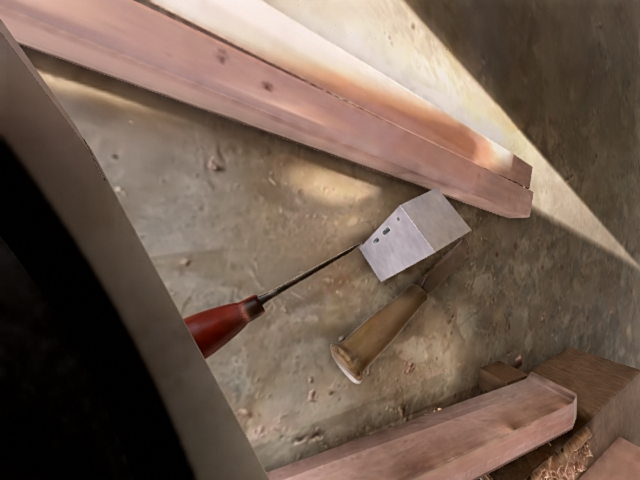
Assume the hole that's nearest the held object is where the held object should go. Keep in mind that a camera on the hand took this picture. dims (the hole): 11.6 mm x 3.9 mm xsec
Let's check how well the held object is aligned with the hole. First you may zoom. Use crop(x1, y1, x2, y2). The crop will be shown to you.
crop(300, 210, 400, 310)
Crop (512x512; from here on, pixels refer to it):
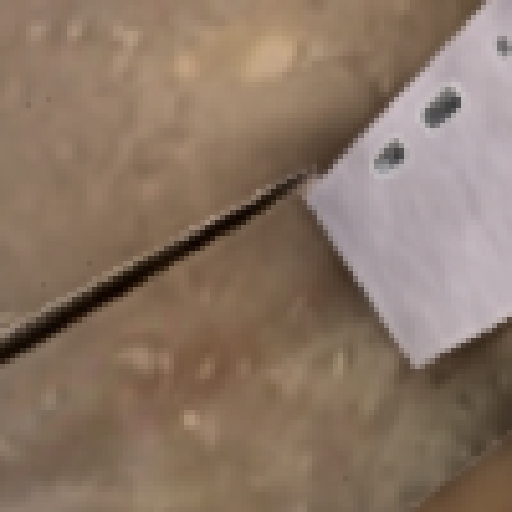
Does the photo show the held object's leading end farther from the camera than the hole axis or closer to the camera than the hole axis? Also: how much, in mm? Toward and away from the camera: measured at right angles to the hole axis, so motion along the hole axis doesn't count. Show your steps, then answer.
Leading end at [316, 172], hole at [440, 108]
Gap along the axis ≈ 25.8 mm
Pushed straight in, it lands at [441, 108]
Its miss has a component of 0.4 px closer to the camera
Scale that way ≈ 3.69 px/mm
Offset = 0.4 / 3.69 = 0.1 mm
Answer: 0.1 mm closer
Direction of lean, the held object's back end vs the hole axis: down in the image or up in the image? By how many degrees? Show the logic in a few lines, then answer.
Leading end at [316, 172]
30 mm back along its center line: [157, 258]
If it were straight, that would be at [156, 254]
The difference has a component of 4.2 px down in the image
At about 6.83 px/mm, that's 4.2 / 6.83 = 0.6 mm
Its back end leans asin(0.6 / 30) = 1° that way, so its leading end points up in the image
Answer: 1 degree down
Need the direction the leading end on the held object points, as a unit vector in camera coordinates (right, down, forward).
[0.84, -0.42, 0.34]
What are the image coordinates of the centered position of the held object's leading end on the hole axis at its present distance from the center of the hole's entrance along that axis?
[316, 172]
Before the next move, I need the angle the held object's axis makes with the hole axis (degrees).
1
